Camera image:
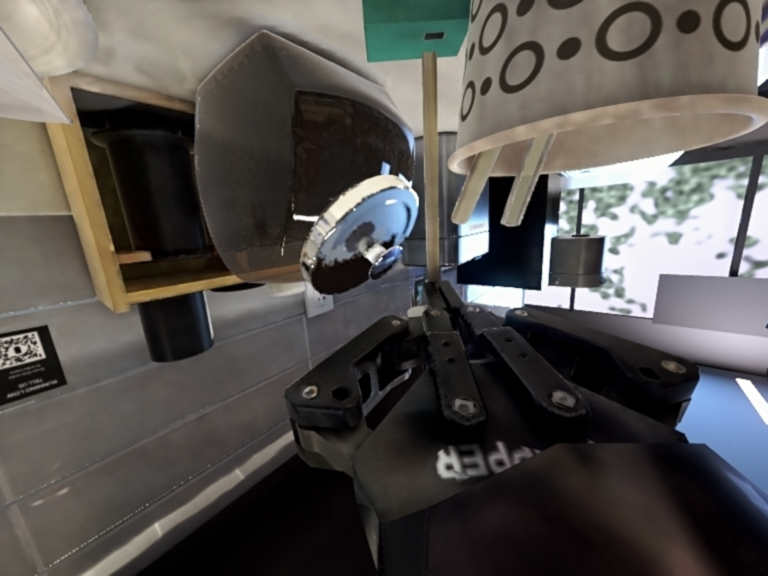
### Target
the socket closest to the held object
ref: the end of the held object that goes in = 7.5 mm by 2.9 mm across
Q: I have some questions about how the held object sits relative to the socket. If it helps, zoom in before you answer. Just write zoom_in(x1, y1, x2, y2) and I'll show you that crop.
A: zoom_in(370, 0, 480, 110)
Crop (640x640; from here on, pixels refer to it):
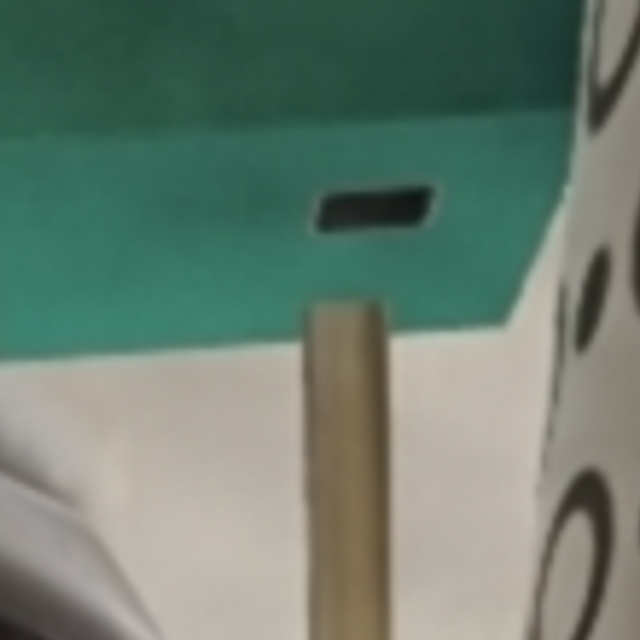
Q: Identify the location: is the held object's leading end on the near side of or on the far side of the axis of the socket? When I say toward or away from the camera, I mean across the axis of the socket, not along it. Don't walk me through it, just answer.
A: near side
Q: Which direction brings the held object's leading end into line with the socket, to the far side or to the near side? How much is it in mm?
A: 3.2 mm to the far side
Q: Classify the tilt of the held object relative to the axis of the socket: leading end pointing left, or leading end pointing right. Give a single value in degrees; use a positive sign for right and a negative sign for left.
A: 0.2
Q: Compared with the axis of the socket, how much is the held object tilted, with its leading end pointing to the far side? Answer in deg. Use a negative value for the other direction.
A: -0.1
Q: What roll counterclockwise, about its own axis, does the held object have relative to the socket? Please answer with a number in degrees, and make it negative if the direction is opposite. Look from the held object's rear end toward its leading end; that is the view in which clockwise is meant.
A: -2.5
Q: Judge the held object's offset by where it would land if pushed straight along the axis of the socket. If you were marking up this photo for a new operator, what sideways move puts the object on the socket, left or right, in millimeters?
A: Right, 2.7 mm
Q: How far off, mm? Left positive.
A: 2.7 mm
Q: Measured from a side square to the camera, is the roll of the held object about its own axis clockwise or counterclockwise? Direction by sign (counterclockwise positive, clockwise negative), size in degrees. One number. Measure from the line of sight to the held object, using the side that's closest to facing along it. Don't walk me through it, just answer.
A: -12.0
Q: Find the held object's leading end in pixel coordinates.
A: (345, 311)
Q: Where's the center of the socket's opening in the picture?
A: (374, 209)
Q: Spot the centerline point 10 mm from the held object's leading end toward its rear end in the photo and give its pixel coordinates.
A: (348, 441)
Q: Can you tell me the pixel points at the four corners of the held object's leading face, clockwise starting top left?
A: (306, 303), (390, 299), (383, 318), (301, 322)
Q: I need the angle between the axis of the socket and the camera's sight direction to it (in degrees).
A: 62.1
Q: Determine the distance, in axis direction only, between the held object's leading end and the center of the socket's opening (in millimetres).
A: 8.8
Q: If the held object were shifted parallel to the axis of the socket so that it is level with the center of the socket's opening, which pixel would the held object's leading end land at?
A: (342, 192)
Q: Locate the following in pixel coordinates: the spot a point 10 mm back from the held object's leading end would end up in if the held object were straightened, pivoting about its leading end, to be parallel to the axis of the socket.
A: (348, 441)
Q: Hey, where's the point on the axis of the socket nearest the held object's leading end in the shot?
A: (376, 326)
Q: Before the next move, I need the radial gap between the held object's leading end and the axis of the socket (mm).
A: 4.1
